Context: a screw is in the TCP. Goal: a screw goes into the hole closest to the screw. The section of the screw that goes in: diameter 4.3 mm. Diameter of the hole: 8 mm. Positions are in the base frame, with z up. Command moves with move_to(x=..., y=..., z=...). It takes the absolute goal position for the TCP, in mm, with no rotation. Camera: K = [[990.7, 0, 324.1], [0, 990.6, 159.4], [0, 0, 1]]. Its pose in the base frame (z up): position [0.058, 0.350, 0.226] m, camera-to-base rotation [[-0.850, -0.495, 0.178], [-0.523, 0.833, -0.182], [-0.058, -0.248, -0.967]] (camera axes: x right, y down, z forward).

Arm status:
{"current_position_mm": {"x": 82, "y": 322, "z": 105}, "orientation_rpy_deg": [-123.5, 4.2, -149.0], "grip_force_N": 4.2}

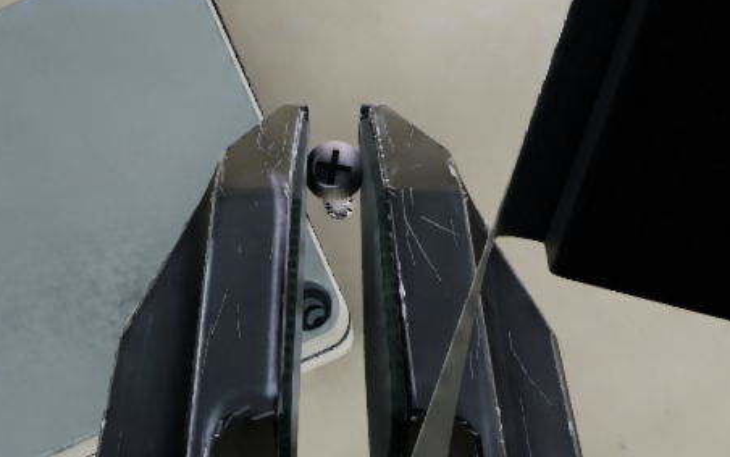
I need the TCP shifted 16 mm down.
move_to(x=82, y=322, z=89)
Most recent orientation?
[-123.5, 4.2, -149.0]
